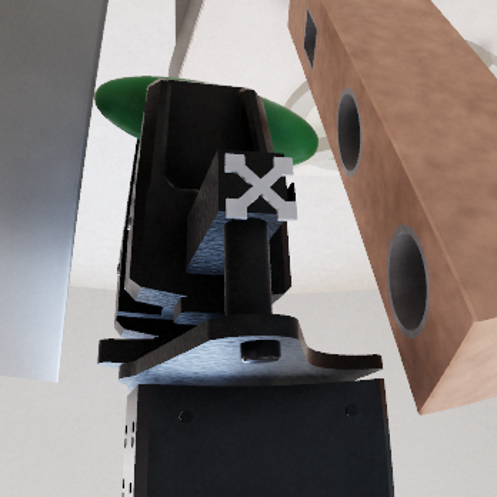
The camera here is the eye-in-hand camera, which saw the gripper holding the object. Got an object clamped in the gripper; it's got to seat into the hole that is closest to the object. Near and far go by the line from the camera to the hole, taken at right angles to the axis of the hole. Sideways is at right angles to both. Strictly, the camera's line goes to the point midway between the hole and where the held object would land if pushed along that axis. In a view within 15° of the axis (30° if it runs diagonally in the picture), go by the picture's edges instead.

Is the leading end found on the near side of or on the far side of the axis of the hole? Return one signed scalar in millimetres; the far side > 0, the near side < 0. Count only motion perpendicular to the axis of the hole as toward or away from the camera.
-11
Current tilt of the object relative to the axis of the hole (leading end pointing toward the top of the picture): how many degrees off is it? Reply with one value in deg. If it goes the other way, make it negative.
-14
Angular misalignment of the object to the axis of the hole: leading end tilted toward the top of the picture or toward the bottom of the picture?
down
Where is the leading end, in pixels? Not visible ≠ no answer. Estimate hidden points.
(318, 146)
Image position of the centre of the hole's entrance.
(348, 132)
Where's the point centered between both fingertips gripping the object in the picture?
(193, 111)
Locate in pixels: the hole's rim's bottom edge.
(349, 171)
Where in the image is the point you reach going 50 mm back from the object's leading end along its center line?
(125, 101)
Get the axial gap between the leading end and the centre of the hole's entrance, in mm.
11 mm
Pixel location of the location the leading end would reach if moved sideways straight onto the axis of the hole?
(308, 134)
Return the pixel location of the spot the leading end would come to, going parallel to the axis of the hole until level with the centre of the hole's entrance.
(361, 143)
